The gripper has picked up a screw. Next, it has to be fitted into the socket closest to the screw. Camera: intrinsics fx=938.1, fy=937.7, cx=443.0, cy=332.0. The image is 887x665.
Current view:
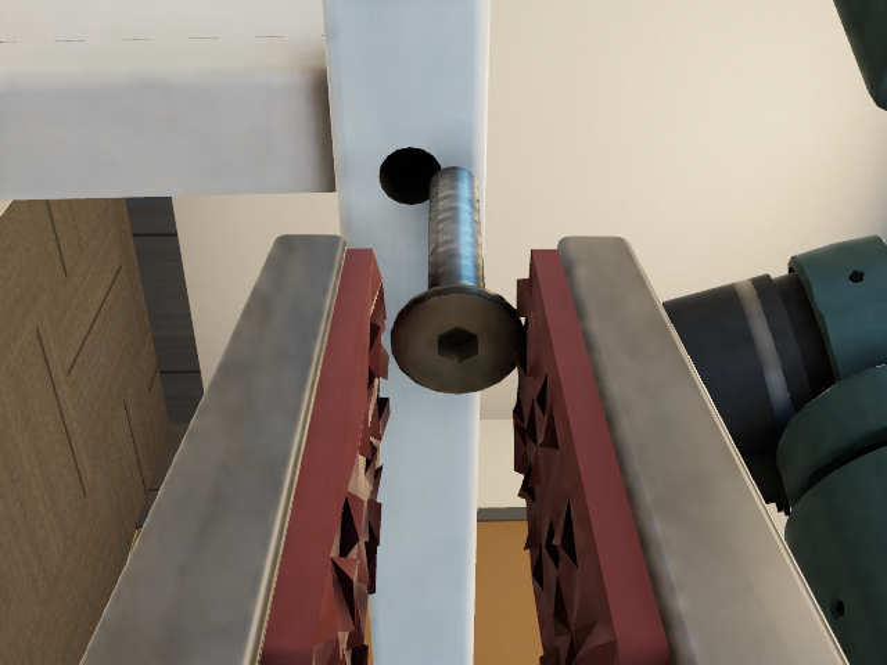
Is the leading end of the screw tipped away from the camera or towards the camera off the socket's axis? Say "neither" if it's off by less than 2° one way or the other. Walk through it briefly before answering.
If it were straight, the screw would be seen about 28° from end-on
It's seen about 28° from end-on
Its tail end leans 28 - 28 = 0°
So: neither
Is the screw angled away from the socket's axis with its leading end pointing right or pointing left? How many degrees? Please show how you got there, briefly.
Leading end at [453, 185]
20 mm back along its center line: [456, 301]
If it were straight, that would be at [463, 301]
The difference has a component of 6.8 px left
At about 12.31 px/mm, that's 6.8 / 12.31 = 0.6 mm
Its tail end leans asin(0.6 / 20) = 2° that way, so its leading end points right
So: 2° right
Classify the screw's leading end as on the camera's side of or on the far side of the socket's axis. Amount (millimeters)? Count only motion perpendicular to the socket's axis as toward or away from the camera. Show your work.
Leading end at [453, 185], socket at [410, 176]
Gap along the axis ≈ 2.6 mm
Pushed straight in, it lands at [452, 173]
Its miss has a component of 1.4 px towards the camera
Scale that way ≈ 8.97 px/mm
Offset = 1.4 / 8.97 = 0.2 mm
So: 0.2 mm to the camera's side
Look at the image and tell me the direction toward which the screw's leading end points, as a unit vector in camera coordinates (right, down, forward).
[0.00, -0.60, 0.80]
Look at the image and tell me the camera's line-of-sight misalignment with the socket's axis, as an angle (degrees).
27
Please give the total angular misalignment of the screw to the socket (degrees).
2
